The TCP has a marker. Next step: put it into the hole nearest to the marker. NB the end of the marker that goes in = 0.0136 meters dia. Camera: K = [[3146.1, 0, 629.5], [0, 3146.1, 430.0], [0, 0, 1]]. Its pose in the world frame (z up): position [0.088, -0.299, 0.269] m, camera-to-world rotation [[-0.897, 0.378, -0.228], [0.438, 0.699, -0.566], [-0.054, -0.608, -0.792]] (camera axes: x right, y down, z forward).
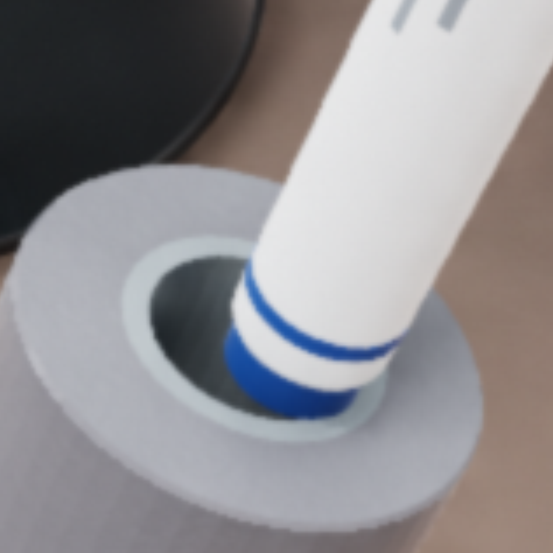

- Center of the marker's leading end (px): [289, 369]
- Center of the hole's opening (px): [256, 336]
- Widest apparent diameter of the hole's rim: 225 px
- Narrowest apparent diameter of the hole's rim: 146 px
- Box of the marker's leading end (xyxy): [222, 317, 356, 423]
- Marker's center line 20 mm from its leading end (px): [378, 195]
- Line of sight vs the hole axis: 49°
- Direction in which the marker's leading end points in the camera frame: [-0.41, 0.65, 0.64]
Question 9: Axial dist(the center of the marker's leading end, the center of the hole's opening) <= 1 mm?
Yes
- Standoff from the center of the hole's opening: 0.2 mm
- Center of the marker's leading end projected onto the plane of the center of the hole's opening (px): [289, 371]
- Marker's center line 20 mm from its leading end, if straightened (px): [379, 193]
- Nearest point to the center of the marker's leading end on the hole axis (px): [257, 335]
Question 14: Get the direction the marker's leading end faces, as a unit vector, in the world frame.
[0.47, -0.08, -0.88]
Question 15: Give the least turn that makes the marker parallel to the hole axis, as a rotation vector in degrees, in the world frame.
[0, 0, 0]
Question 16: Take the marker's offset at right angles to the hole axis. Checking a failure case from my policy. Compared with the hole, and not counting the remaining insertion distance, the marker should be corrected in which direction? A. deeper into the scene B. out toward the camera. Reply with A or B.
A
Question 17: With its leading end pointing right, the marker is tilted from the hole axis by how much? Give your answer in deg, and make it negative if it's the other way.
0
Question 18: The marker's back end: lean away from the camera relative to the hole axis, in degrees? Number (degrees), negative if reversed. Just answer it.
-1
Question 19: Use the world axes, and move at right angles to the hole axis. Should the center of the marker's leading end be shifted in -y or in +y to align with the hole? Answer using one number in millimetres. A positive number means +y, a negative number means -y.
-3.8
